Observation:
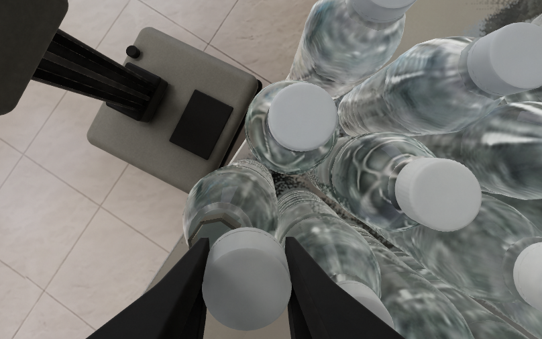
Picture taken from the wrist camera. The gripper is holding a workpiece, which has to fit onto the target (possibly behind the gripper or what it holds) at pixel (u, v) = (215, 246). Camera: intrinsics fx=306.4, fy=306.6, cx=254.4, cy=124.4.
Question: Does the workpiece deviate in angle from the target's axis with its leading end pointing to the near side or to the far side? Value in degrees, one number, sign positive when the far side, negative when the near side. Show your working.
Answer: Leading end at [246, 265]
10 mm back along its center line: [246, 282]
If it were straight, that would be at [244, 276]
The difference has a component of 4.8 px to the far side
At about 3.2 px/mm, that's 4.8 / 3.2 = 1.5 mm
Its back end leans asin(1.5 / 10) = 9° that way, so its leading end points to the near side
Answer: -9
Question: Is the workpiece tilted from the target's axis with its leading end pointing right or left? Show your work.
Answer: Leading end at [246, 265]
10 mm back along its center line: [246, 282]
If it were straight, that would be at [244, 276]
The difference has a component of 3.8 px right
At about 3.13 px/mm, that's 3.8 / 3.13 = 1.2 mm
Its back end leans asin(1.2 / 10) = 7° that way, so its leading end points left
Answer: left
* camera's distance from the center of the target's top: 13.5 cm
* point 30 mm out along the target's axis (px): [199, 276]
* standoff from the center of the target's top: 15.4 mm
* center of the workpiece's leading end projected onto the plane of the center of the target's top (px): [249, 250]
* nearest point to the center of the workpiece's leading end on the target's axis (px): [208, 259]
